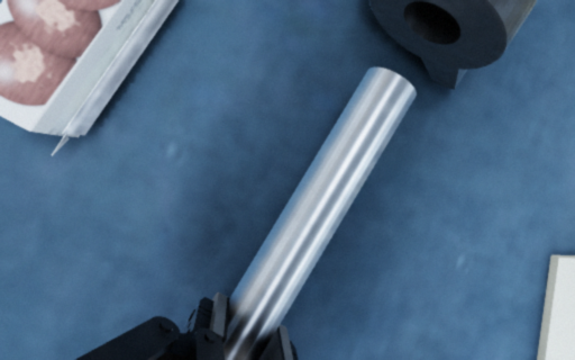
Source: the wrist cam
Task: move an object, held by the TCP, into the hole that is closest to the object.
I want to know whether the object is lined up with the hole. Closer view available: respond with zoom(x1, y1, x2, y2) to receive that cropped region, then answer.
zoom(230, 0, 570, 340)
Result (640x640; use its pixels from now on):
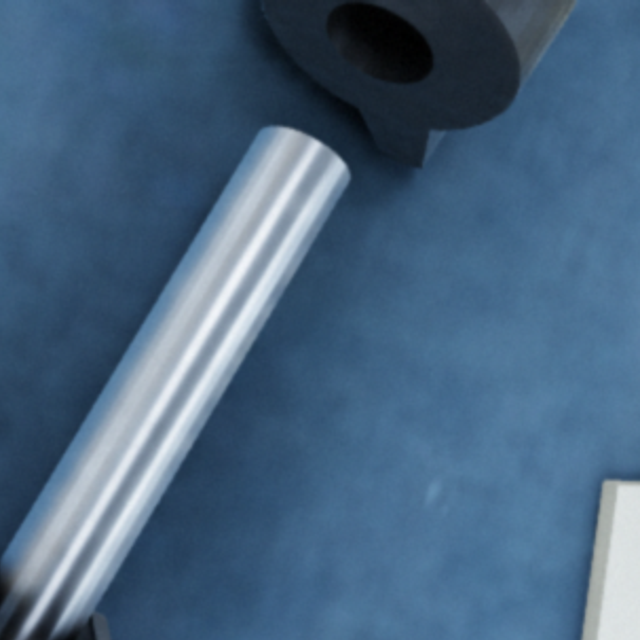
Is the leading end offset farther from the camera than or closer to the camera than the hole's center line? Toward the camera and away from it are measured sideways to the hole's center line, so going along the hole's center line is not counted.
farther
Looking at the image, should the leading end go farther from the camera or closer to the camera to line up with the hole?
closer
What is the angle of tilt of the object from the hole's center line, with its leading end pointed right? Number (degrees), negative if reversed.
-2
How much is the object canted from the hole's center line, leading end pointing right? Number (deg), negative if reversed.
-2
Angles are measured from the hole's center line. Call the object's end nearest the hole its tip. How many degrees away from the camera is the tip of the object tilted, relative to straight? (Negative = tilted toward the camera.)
2°
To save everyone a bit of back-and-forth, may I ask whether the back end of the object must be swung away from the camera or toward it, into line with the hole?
Away
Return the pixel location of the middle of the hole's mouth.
(378, 45)
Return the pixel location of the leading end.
(303, 157)
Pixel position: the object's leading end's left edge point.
(259, 132)
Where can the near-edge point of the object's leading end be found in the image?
(315, 138)
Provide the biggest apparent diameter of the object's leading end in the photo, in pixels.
102 px
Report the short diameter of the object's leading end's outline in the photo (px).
42 px
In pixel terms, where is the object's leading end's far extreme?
(292, 173)
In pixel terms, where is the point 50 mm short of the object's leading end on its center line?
(210, 312)
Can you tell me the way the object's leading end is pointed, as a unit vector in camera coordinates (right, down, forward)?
[0.52, -0.85, 0.05]
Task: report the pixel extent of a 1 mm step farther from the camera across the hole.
2.2
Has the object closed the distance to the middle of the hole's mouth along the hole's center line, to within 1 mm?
no
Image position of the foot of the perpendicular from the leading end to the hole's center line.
(313, 144)
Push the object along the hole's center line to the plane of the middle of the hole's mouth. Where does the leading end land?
(364, 63)
